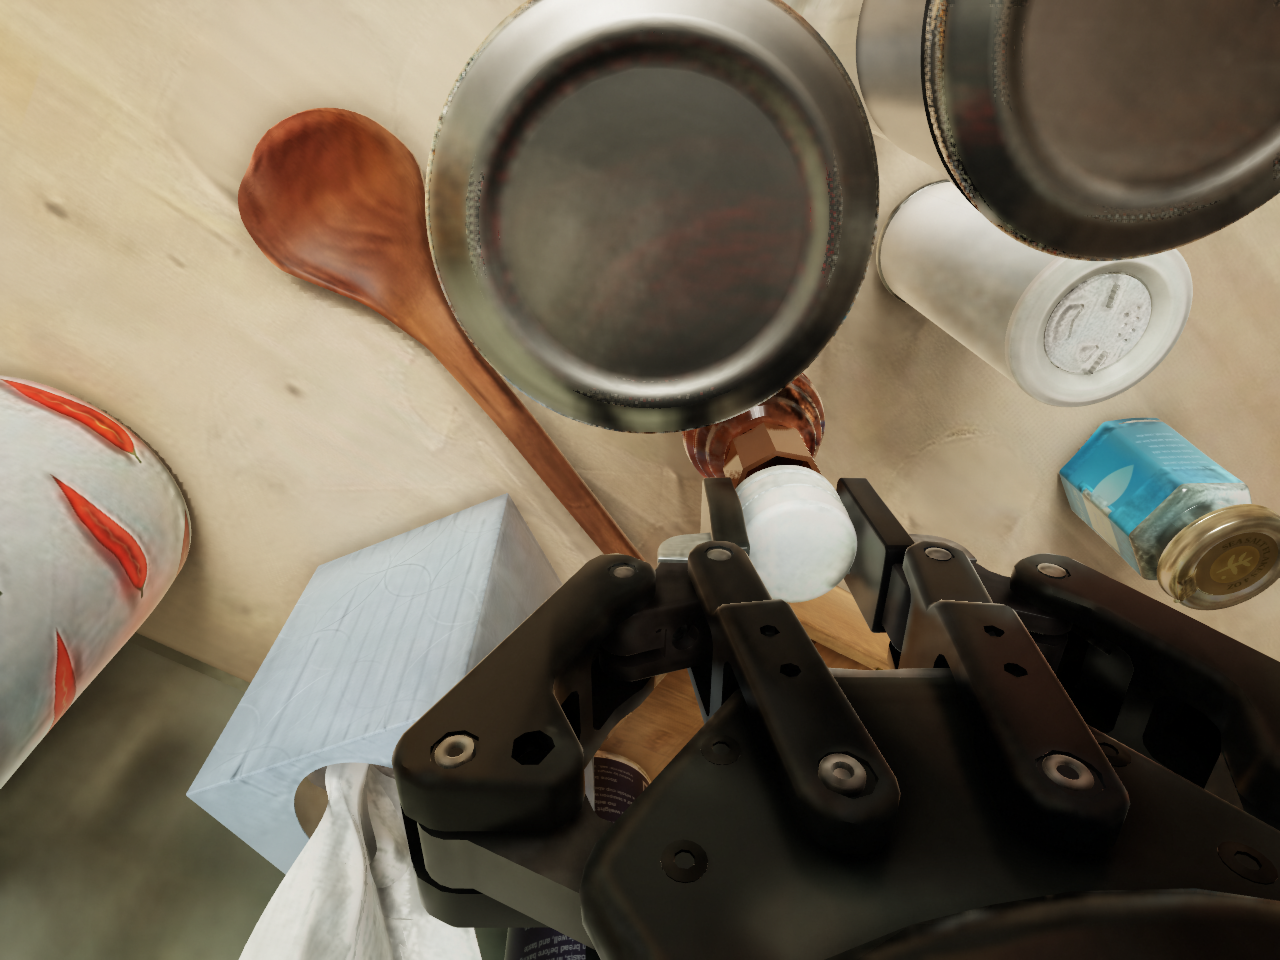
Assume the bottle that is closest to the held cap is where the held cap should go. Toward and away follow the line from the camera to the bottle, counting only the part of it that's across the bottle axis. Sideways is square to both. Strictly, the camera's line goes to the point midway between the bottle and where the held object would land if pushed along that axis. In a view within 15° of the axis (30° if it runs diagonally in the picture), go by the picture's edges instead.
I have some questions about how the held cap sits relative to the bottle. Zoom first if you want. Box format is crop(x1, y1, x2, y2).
crop(690, 420, 910, 640)
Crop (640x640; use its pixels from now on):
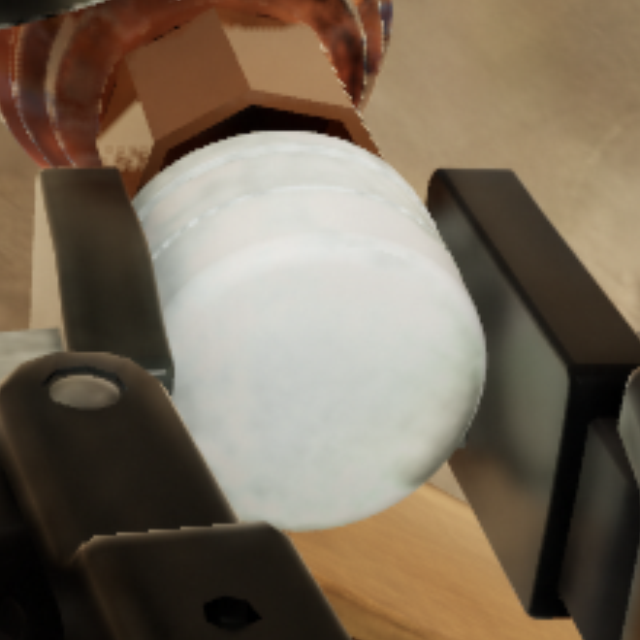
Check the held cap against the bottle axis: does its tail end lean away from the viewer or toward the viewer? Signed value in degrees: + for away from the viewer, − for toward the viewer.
-5.9
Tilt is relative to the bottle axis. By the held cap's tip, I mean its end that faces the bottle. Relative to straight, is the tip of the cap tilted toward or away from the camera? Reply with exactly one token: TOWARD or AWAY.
AWAY
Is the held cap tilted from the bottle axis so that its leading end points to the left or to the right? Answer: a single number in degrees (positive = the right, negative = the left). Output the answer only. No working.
0.0
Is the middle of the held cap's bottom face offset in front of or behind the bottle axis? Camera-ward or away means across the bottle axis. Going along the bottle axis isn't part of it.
behind
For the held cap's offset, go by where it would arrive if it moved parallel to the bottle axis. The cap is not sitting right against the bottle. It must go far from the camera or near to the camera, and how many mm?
Near to the camera, by 5 mm.
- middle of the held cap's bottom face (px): x=267, y=279
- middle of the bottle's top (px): x=259, y=209
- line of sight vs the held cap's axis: 30.5°
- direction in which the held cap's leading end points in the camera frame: [0.00, -0.43, 0.90]
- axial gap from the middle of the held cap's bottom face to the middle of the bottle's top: 4 mm
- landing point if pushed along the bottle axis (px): x=257, y=255
